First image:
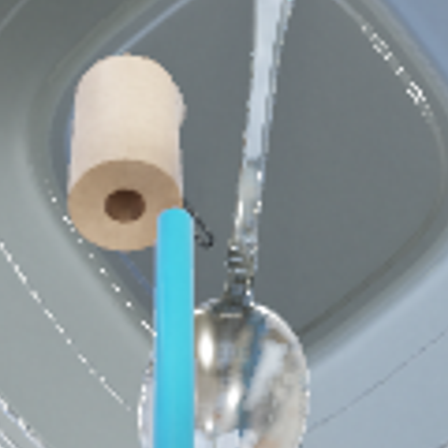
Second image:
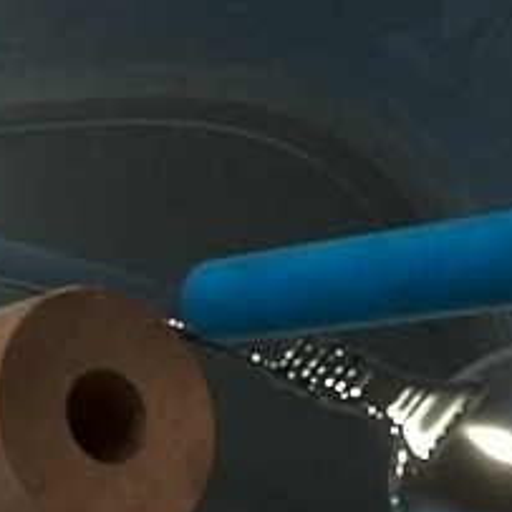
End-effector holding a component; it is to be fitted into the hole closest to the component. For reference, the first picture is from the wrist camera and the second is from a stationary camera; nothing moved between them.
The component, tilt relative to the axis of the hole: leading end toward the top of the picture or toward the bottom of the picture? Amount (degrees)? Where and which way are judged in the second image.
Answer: Up, 5°

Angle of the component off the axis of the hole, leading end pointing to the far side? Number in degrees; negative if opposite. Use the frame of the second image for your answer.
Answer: -2

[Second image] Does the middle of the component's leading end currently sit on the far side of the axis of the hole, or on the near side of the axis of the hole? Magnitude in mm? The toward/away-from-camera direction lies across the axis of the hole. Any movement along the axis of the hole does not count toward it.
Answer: Far side, 7.2 mm

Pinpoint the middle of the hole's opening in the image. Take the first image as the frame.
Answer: (125, 205)

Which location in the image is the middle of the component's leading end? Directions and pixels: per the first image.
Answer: (174, 219)

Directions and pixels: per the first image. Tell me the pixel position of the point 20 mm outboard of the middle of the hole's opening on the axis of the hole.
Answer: (124, 264)

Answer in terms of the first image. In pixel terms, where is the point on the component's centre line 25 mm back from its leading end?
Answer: (174, 307)

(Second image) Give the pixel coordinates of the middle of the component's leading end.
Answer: (207, 303)

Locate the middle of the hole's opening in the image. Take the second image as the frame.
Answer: (106, 415)

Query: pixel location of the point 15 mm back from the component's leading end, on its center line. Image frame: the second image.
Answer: (341, 284)

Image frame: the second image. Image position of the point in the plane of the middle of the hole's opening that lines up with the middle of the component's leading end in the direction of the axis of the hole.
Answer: (146, 320)

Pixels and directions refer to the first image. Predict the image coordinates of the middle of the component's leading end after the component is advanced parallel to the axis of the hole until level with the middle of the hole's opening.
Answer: (173, 197)
